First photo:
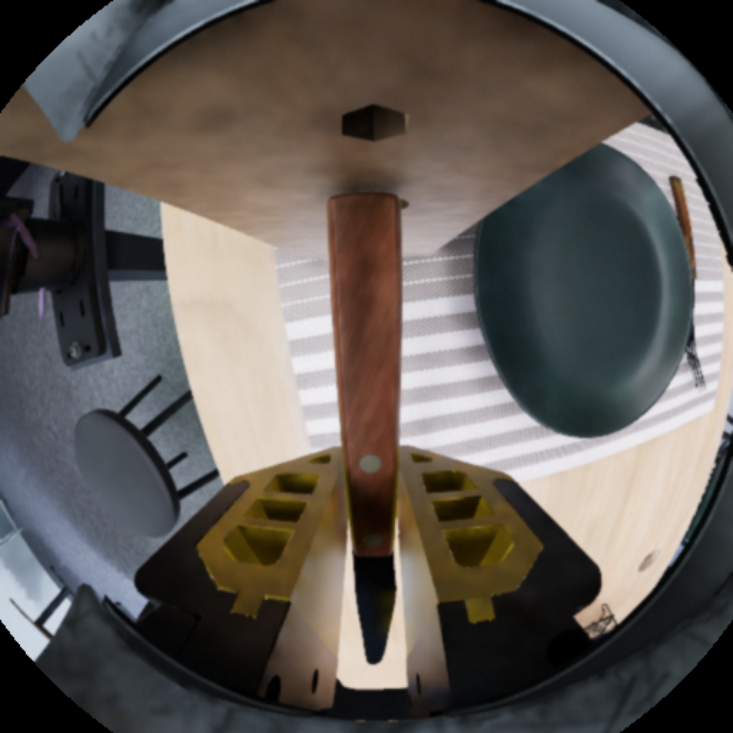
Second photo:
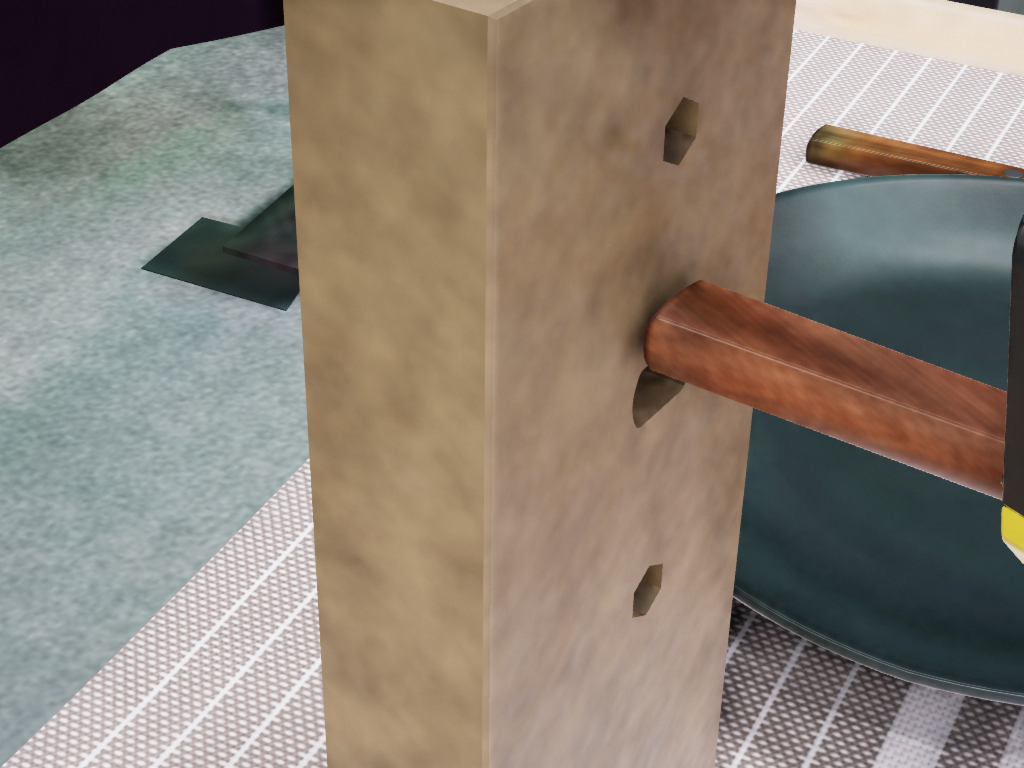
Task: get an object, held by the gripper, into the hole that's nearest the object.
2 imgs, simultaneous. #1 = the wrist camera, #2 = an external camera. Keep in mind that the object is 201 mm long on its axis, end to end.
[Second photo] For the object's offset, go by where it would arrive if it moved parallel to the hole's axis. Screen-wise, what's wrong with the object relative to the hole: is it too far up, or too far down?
It's too far up on the screen.
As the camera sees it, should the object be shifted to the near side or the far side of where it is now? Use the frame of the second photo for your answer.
the far side
